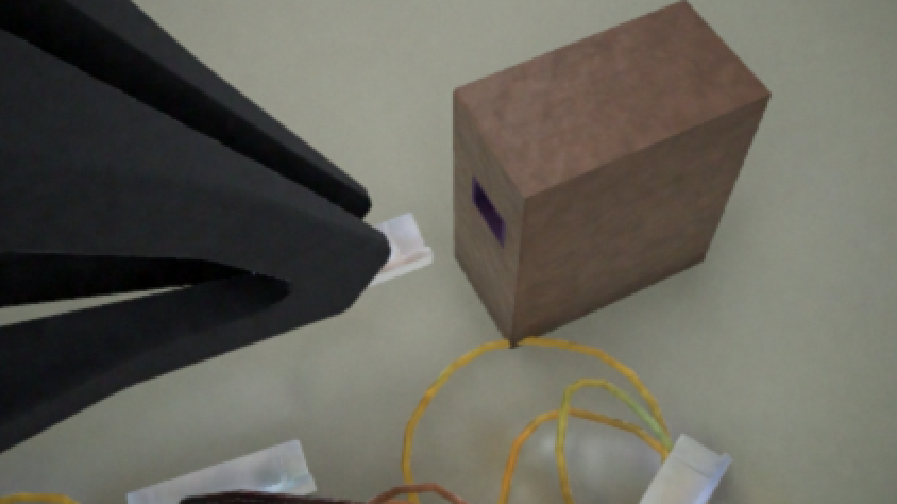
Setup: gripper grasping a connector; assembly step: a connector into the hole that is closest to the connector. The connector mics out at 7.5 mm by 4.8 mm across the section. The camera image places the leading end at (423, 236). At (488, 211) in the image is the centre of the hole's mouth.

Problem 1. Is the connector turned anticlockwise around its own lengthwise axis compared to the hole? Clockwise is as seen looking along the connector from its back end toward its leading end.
No
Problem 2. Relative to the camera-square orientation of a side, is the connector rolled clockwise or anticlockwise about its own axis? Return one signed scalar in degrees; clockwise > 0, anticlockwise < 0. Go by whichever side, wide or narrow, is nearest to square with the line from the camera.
-16
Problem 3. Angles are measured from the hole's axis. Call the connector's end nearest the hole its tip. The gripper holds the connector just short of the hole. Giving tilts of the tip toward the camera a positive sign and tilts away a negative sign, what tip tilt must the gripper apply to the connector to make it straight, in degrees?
-6°
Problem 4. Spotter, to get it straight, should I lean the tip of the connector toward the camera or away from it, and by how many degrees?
Away from the camera, 6°
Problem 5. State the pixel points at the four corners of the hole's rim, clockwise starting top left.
(475, 179), (502, 221), (501, 243), (474, 202)
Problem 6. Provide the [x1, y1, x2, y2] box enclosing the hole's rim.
[474, 179, 502, 243]
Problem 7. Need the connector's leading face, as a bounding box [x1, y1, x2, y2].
[414, 211, 433, 262]
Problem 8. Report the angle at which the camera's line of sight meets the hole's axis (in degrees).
73°
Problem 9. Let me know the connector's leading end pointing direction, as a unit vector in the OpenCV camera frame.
[0.93, -0.35, 0.10]
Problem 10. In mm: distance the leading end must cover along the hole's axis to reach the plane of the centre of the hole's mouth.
10.5 mm
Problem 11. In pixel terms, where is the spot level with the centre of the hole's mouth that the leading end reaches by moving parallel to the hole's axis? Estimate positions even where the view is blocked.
(486, 209)
